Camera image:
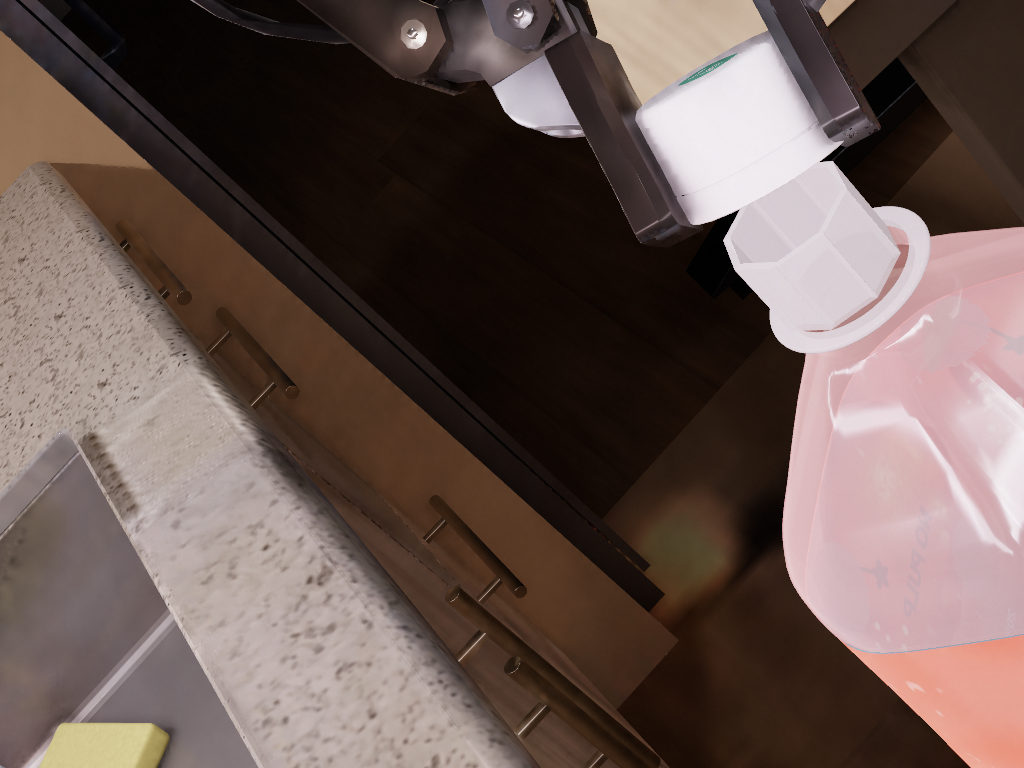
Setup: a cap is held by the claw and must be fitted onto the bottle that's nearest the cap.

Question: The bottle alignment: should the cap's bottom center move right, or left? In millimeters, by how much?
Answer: left, 2.4 mm

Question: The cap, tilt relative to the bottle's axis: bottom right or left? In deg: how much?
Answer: left, 11°

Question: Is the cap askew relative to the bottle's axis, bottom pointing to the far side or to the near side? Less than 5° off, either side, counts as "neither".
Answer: near side

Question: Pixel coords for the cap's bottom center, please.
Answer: (769, 178)

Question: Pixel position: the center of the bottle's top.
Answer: (783, 215)

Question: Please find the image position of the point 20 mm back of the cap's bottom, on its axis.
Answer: (712, 78)

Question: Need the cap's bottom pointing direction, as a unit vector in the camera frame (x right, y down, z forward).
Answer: [0.52, 0.83, 0.19]

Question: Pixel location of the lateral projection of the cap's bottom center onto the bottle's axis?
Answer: (759, 188)

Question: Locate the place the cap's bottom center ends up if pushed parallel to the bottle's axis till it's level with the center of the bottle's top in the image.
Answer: (793, 205)
